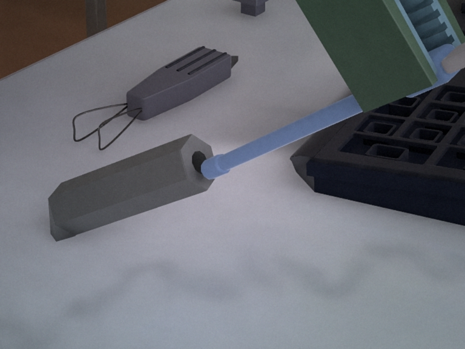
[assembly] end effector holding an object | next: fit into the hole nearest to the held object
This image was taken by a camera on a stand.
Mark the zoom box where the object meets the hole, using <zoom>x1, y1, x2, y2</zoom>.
<zoom>170, 100, 310, 240</zoom>
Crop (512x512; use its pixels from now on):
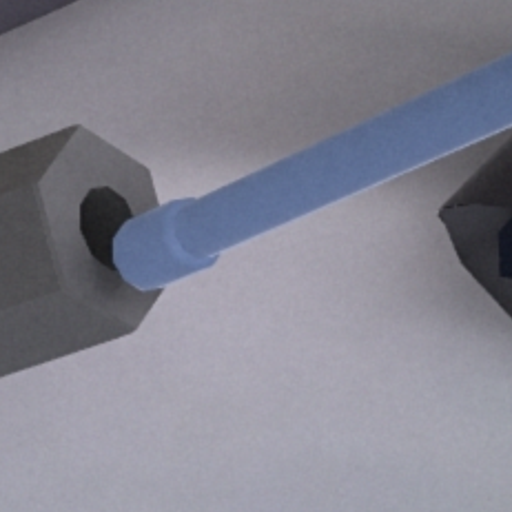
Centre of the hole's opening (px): (108, 226)
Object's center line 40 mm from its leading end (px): (453, 101)
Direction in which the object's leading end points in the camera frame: [-0.66, 0.32, 0.68]
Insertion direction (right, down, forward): [-0.77, 0.26, 0.58]
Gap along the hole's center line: 3.9 mm
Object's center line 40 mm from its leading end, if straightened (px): (505, 129)
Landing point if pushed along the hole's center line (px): (105, 269)
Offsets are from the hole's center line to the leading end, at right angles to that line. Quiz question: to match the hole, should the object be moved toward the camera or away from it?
Away from it
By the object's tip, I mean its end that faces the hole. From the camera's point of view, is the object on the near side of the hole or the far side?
The near side.
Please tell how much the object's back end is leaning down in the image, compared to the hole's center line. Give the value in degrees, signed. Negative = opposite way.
-5
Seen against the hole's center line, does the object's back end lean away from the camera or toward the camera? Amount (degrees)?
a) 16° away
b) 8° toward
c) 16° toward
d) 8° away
b
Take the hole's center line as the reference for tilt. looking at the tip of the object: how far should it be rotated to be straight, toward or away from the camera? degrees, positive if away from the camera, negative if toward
-8°
